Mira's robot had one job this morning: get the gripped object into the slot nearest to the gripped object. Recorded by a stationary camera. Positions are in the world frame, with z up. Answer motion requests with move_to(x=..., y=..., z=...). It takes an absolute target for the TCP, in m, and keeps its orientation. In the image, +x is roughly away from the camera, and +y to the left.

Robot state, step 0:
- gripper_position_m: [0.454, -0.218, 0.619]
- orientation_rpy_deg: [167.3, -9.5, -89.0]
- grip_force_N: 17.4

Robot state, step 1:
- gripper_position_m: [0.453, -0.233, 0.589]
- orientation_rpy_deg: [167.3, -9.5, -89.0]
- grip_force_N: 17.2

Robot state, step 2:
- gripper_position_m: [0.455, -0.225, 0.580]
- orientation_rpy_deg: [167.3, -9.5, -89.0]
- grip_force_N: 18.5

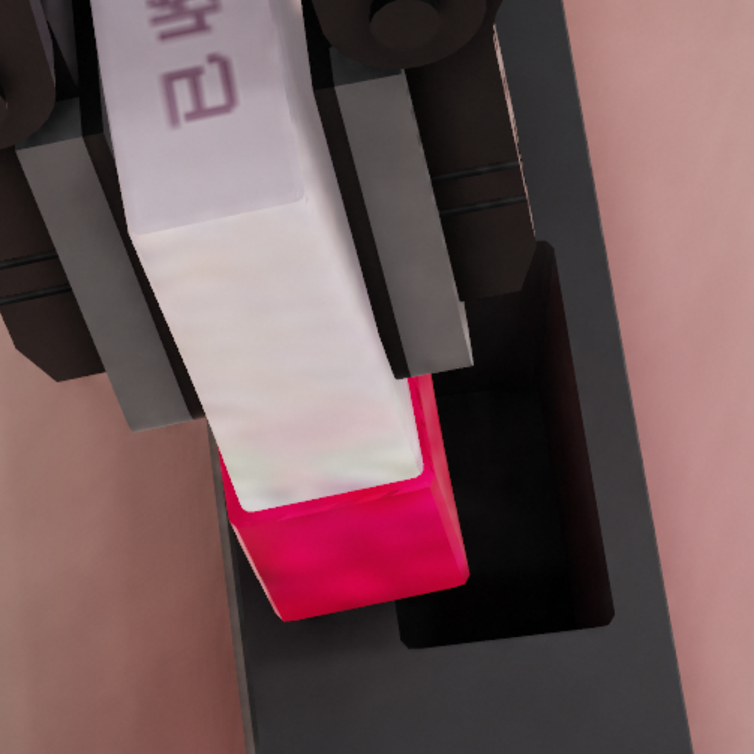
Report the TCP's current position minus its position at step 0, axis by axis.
[0.001, -0.007, -0.039]
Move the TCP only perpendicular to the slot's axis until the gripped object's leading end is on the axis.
move_to(x=0.455, y=-0.238, z=0.580)
